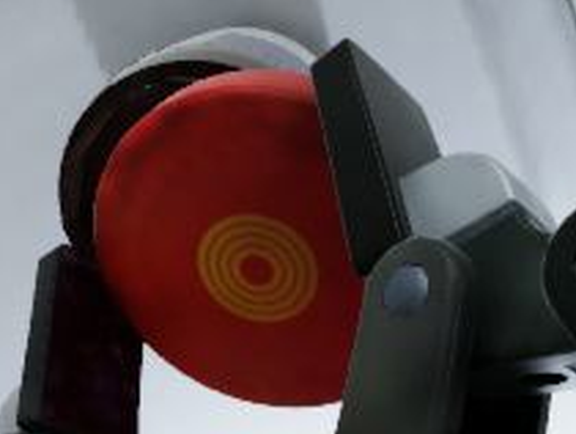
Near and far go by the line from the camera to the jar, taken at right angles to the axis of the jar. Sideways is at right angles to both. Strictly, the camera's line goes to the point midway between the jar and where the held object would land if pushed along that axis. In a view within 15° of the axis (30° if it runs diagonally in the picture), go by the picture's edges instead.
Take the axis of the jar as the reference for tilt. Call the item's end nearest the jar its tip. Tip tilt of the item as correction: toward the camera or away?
As correction, the tip should be tilted 12° away from the camera.
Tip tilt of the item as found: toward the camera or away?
As found, the tip is tilted 12° toward the camera.
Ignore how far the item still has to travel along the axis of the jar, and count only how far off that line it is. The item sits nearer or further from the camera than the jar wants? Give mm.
Nearer, 9.4 mm.
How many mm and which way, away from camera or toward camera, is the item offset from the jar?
9.4 mm toward the camera.
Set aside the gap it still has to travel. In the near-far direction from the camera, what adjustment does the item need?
Move it farther from the camera.
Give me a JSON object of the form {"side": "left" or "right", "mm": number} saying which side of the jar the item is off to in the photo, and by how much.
{"side": "right", "mm": 17.2}
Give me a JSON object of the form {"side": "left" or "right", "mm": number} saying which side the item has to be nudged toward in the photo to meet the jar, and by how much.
{"side": "left", "mm": 17.2}
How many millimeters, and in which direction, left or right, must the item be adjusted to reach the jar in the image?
17.2 mm, left
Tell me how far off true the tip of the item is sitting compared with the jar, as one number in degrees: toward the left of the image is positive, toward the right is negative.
-6°
